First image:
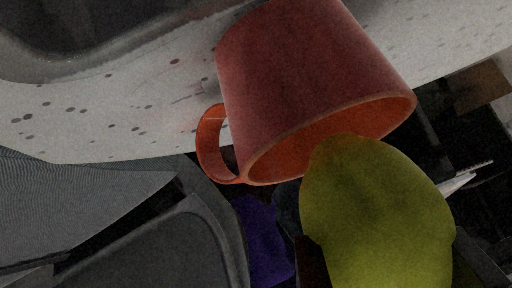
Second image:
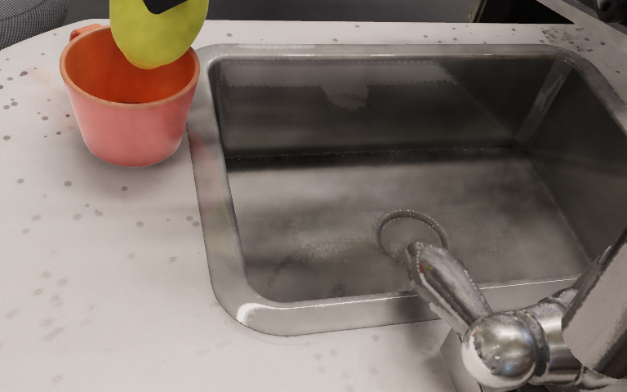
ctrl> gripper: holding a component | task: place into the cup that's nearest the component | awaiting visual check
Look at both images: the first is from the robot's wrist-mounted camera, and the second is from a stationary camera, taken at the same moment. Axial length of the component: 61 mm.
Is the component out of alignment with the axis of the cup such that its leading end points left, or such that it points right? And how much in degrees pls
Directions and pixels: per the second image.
left, 12 deg

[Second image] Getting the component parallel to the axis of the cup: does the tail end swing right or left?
left
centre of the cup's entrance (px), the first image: (330, 143)
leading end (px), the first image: (330, 141)
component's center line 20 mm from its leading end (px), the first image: (360, 198)
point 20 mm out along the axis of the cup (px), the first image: (358, 203)
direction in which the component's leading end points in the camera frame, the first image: [-0.36, -0.79, 0.49]
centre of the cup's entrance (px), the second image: (131, 62)
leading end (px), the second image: (142, 61)
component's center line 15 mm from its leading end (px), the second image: (149, 33)
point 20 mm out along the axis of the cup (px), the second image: (130, 21)
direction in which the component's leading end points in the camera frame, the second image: [-0.36, 0.65, 0.67]
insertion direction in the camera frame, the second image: [-0.16, 0.68, 0.72]
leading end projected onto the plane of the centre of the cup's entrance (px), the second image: (142, 62)
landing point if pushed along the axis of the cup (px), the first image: (330, 139)

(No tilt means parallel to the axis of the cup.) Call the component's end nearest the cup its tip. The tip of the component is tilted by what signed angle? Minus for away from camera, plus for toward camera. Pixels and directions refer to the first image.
-12°

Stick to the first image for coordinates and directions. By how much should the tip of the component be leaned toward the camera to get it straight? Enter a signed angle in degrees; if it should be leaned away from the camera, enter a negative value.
12°

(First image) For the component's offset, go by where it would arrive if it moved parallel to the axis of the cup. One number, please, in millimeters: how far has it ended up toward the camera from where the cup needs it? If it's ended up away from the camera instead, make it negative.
+4.5 mm

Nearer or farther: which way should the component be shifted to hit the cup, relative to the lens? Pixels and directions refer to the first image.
Farther
